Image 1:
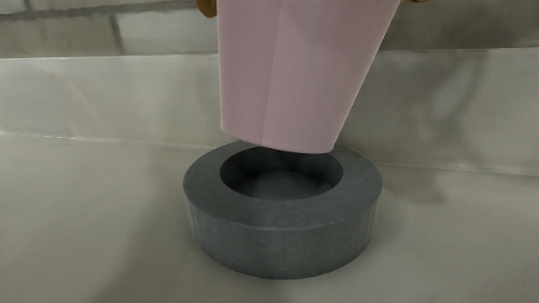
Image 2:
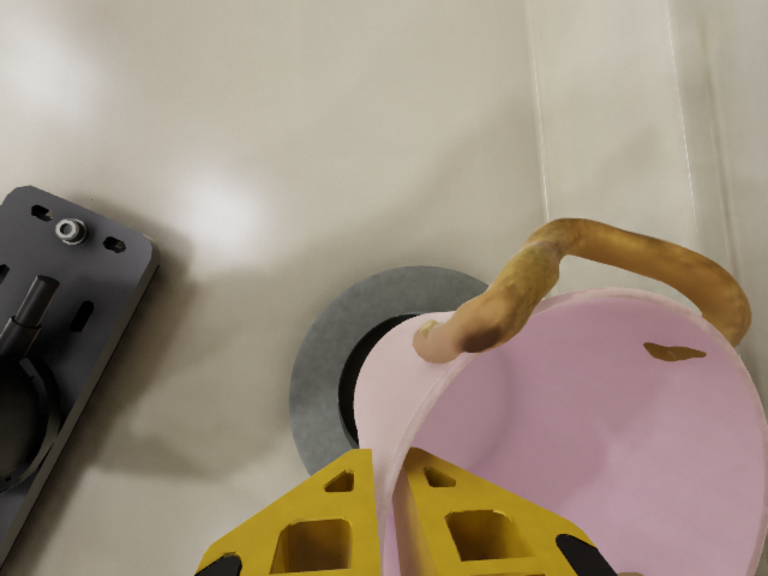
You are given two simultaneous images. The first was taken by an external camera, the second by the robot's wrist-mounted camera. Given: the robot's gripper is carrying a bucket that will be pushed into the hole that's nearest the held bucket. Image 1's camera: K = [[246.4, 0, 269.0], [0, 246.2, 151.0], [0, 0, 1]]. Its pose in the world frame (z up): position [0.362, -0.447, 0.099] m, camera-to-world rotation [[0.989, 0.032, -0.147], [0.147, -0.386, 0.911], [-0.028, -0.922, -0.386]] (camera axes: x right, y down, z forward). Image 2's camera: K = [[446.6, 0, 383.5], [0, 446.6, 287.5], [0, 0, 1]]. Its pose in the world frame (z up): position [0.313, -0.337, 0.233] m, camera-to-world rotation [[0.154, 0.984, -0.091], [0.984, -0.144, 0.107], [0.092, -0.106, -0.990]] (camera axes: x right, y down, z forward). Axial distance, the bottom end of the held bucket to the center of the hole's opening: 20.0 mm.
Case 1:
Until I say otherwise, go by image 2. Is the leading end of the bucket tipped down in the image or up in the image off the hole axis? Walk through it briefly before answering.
Leading end at [436, 396]
50 mm back along its center line: [500, 445]
If it were straight, that would be at [471, 419]
The difference has a component of 28.2 px down in the image
At about 3.42 px/mm, that's 28.2 / 3.42 = 8.2 mm
Its back end leans asin(8.2 / 50) = 9° that way, so its leading end points up in the image
So: Up
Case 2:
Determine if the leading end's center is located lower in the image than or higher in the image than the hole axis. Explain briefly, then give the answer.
Leading end at [436, 396], hole at [424, 397]
Gap along the axis ≈ 20.0 mm
Pushed straight in, it lands at [427, 390]
Its miss has a component of 6.3 px up in the image
Scale that way ≈ 2.25 px/mm
Offset = 6.3 / 2.25 = 2.8 mm
So: Higher
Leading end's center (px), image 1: [276, 135]
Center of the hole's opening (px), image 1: [280, 166]
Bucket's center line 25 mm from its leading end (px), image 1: [284, 95]
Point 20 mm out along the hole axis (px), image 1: [280, 136]
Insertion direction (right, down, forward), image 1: [0.03, 0.92, 0.39]
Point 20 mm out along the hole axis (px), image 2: [432, 403]
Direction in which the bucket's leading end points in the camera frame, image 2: [-0.27, -0.06, 0.96]
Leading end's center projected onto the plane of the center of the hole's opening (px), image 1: [277, 164]
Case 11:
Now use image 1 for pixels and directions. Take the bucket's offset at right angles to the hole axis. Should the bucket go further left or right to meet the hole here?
right
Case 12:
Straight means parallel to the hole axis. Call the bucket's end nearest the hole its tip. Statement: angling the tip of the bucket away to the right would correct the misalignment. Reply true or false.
true
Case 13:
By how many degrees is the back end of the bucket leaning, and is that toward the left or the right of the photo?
12°, toward the right.
